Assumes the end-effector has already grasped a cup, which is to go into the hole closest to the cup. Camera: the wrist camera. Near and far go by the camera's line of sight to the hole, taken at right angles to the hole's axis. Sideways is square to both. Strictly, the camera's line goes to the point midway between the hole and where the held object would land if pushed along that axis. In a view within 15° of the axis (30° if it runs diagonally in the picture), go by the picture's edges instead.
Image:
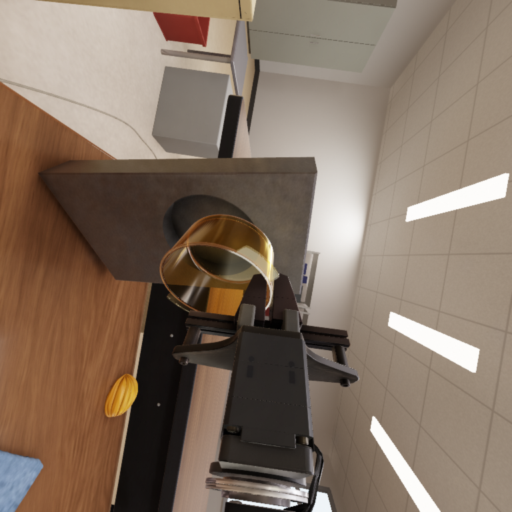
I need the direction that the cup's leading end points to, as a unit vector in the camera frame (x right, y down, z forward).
[0.17, -0.66, 0.73]
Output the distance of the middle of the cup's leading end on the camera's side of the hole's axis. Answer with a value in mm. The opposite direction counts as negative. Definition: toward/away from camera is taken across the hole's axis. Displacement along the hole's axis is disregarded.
-0.4
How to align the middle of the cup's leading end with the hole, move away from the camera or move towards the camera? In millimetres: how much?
Towards, 0.4 mm
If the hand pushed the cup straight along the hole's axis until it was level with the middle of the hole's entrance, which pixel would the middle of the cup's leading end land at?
(230, 249)
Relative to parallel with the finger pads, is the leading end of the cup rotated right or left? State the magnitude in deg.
Right, 4°
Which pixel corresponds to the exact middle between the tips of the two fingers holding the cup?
(269, 279)
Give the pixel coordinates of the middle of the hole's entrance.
(211, 241)
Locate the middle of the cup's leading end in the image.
(229, 252)
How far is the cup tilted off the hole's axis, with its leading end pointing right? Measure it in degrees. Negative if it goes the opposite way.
1
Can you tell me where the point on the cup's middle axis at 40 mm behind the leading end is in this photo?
(215, 288)
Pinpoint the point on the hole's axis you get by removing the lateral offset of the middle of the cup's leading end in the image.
(210, 244)
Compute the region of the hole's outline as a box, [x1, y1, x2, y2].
[163, 194, 260, 275]
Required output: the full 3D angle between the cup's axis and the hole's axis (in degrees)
2°
